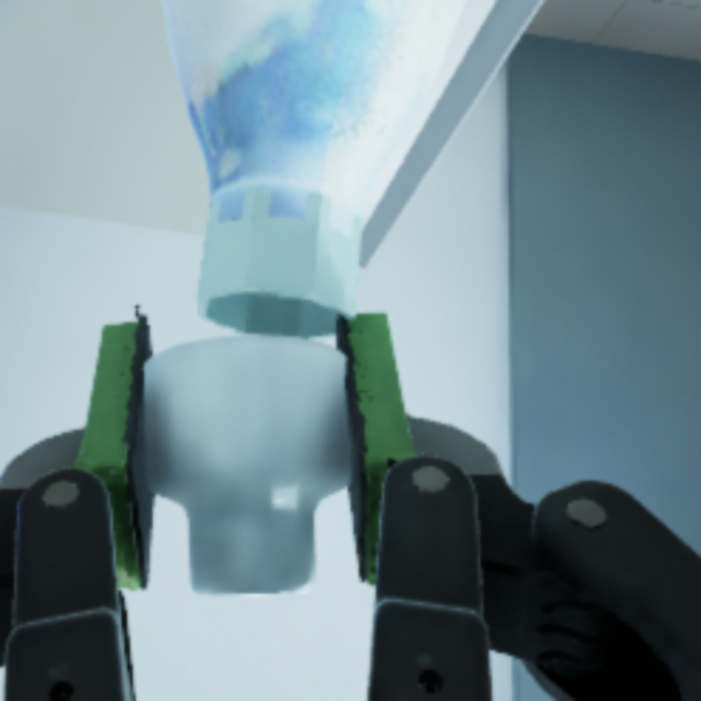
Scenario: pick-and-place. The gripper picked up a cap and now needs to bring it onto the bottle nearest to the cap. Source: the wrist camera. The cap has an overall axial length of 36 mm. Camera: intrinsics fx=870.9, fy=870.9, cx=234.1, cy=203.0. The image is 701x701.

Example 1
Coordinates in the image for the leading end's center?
[245, 361]
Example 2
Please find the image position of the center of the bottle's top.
[274, 317]
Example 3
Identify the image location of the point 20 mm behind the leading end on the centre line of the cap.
[249, 484]
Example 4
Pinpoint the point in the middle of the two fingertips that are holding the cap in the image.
[246, 358]
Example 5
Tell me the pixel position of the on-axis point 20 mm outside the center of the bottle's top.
[261, 431]
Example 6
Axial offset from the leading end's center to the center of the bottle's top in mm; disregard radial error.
9.3 mm
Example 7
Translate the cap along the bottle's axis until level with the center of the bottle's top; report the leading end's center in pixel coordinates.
[252, 309]
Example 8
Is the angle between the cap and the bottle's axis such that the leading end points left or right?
left
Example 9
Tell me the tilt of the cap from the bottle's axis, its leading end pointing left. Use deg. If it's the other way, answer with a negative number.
9
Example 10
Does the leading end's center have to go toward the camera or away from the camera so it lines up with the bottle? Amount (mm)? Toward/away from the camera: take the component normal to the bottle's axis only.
3.2 mm away
